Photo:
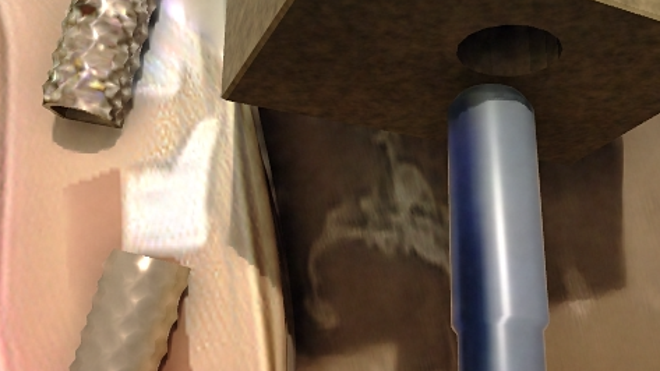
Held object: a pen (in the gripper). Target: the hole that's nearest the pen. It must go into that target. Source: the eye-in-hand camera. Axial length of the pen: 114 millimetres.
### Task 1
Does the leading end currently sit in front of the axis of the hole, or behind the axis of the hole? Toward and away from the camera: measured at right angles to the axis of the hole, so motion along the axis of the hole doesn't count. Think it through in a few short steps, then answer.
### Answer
Leading end at (489, 98), hole at (509, 51)
Gap along the axis ≈ 2.6 mm
Pushed straight in, it lands at (489, 82)
Its miss has a component of 29.5 px away from the viewer
Scale that way ≈ 3.28 px/mm
Offset = 29.5 / 3.28 = 9.0 mm
Final answer: Behind
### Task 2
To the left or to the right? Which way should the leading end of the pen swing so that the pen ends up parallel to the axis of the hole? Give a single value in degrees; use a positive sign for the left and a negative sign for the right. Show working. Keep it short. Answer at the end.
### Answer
Leading end at (489, 98)
30 mm back along its center line: (499, 293)
If it were straight, that would be at (500, 294)
The difference has a component of 1.1 px to the left
At about 7.27 px/mm, that's 1.1 / 7.27 = 0.2 mm
Its back end leans asin(0.2 / 30) = 0° that way
Final answer: 0
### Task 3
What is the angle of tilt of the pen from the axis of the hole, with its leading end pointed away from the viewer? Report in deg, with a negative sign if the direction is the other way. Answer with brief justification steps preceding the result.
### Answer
Leading end at (489, 98)
30 mm back along its center line: (499, 293)
If it were straight, that would be at (500, 294)
The difference has a component of 0.9 px toward the viewer
At about 1.67 px/mm, that's 0.9 / 1.67 = 0.5 mm
Its back end leans asin(0.5 / 30) = 1° that way, so its leading end points away from the viewer
Final answer: 1
